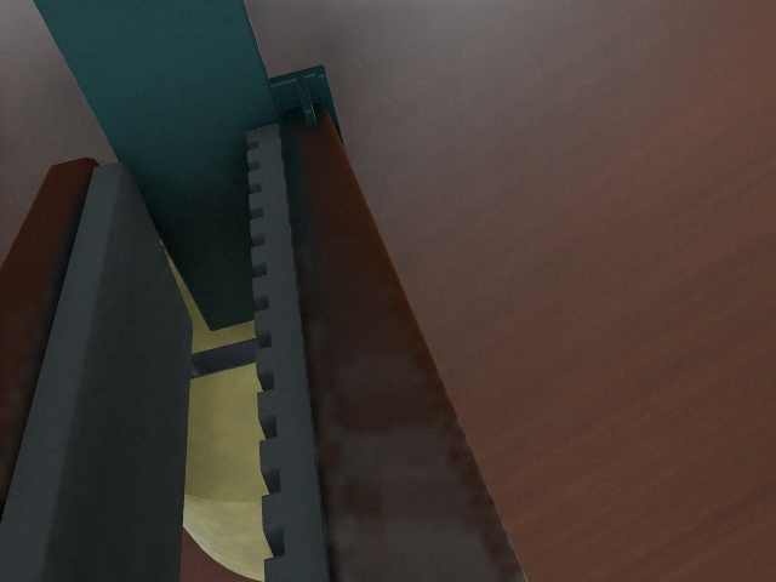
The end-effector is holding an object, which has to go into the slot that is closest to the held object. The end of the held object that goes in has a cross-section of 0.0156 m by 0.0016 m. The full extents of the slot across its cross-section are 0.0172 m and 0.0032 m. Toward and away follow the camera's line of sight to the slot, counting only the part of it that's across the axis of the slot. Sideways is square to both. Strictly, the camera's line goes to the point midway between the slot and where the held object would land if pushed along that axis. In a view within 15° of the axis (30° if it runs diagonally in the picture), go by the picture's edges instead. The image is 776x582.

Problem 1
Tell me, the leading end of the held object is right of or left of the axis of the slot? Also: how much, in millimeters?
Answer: 3.8 mm right
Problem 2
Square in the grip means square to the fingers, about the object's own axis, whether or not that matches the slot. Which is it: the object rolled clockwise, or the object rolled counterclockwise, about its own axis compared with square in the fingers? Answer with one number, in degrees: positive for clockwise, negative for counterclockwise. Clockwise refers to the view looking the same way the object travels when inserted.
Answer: -1.4
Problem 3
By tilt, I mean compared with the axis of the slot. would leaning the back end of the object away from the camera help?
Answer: no
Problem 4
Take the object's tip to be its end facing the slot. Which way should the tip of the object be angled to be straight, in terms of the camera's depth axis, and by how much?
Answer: Away from the camera, 5.6°
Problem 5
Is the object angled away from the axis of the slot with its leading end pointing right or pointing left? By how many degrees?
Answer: 2.0 degrees right
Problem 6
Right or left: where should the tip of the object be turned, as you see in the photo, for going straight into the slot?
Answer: left
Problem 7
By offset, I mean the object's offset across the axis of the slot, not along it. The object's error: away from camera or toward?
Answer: Toward the camera.
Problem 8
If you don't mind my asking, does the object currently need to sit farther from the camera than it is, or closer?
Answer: farther
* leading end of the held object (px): (273, 311)
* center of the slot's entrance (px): (254, 350)
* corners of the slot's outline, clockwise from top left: (188, 356), (316, 324), (321, 344), (191, 377)
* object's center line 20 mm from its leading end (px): (225, 199)
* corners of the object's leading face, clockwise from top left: (208, 323), (335, 289), (338, 299), (209, 334)
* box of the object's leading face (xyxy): [208, 289, 338, 334]
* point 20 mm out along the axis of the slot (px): (220, 266)
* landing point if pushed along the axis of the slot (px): (290, 360)
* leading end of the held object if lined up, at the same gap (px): (234, 301)
